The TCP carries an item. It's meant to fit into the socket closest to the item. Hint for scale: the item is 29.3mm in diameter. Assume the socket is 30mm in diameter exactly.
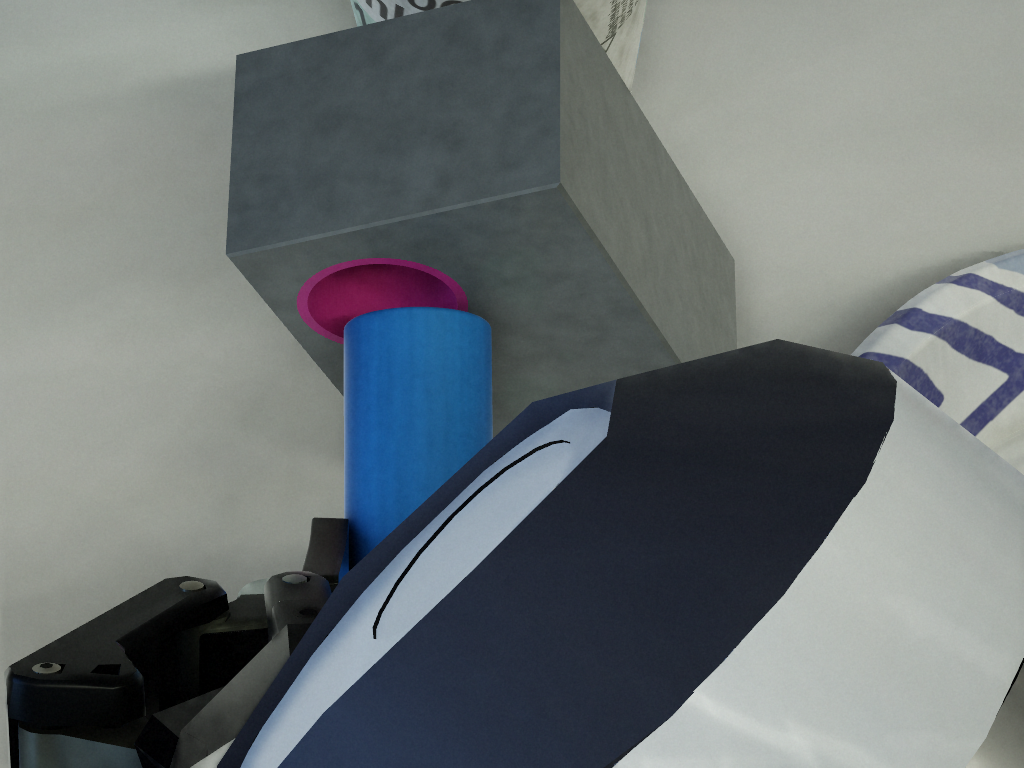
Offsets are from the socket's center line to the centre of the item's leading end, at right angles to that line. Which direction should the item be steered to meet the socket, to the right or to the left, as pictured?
It should be steered to the left.
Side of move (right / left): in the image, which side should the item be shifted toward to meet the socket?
Left
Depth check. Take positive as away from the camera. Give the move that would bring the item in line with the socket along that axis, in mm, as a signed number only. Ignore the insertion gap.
+1.7
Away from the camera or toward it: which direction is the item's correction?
Away from the camera.
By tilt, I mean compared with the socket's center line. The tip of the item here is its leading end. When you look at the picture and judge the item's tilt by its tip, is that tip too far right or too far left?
The tip is too far left.
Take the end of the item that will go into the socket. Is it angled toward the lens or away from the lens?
Toward the lens
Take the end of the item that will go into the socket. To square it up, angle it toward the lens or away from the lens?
Away from the lens
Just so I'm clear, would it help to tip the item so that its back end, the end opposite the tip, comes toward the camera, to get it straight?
Yes
